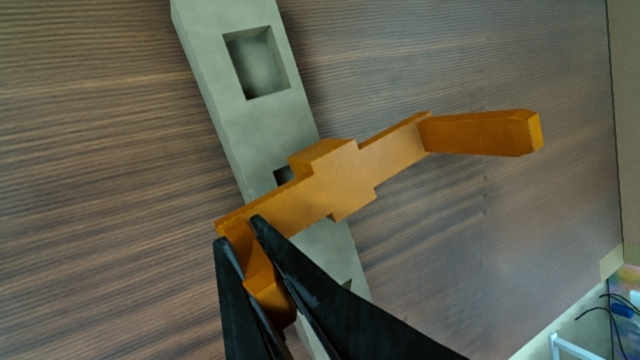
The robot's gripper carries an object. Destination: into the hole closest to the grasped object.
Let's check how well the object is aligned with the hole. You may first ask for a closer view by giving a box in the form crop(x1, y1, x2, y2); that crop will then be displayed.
crop(190, 20, 490, 320)
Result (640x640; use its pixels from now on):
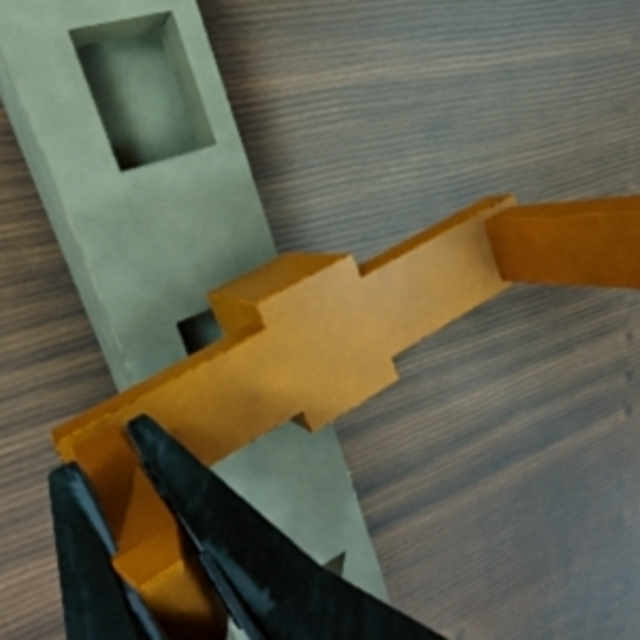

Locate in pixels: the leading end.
[269, 326]

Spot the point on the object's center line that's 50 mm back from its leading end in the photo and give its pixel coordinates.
[389, 360]

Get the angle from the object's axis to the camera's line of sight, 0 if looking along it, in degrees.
24°

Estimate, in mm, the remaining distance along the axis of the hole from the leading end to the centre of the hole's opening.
2 mm

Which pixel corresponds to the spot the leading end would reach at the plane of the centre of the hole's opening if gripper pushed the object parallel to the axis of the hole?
[266, 326]

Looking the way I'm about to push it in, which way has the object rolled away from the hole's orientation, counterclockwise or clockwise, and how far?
Counterclockwise, 6°.

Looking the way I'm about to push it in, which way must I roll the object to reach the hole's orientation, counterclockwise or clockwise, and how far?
Clockwise, 6°.

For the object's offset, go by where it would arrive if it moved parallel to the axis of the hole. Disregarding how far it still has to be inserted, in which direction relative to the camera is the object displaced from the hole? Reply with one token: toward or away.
away

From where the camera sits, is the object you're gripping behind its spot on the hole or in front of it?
Behind

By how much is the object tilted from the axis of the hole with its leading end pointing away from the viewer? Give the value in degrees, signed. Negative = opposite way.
1

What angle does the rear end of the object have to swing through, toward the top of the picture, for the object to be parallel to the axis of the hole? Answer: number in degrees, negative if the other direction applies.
4
